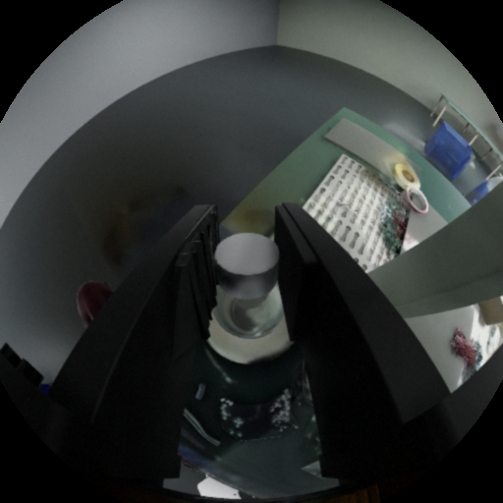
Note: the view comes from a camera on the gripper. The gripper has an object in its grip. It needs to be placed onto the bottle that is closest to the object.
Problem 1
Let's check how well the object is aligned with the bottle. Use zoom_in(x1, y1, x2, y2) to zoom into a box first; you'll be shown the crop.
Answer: zoom_in(190, 240, 290, 340)
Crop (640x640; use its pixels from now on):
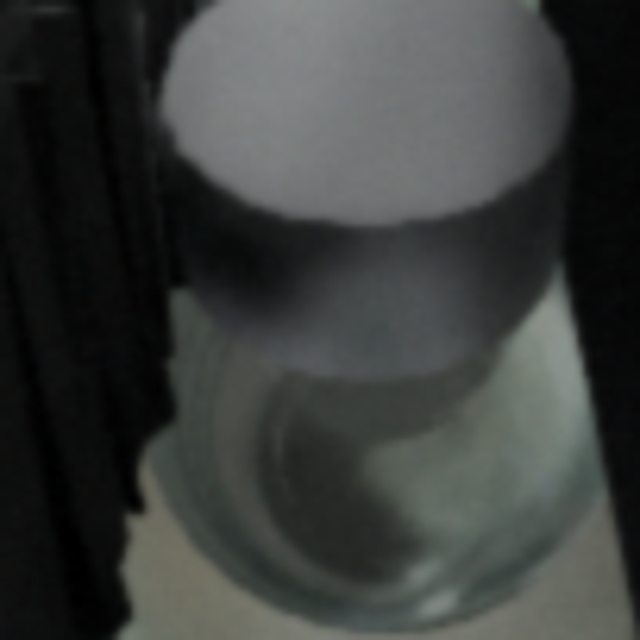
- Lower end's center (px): [369, 234]
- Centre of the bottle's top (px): [381, 281]
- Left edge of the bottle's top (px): [235, 279]
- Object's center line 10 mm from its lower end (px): [367, 120]
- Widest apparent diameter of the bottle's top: 290 px
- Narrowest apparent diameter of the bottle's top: 280 px
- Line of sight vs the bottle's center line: 12 degrees
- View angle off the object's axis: 43 degrees
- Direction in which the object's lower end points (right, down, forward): [0.00, 0.77, 0.64]
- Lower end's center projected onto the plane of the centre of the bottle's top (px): [372, 278]
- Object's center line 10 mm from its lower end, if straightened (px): [366, 192]
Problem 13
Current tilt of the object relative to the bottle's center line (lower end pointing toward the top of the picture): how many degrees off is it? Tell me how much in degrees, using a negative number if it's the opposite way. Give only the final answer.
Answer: -29
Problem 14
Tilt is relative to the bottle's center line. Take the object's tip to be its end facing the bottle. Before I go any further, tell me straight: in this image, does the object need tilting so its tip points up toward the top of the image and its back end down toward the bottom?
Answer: Yes
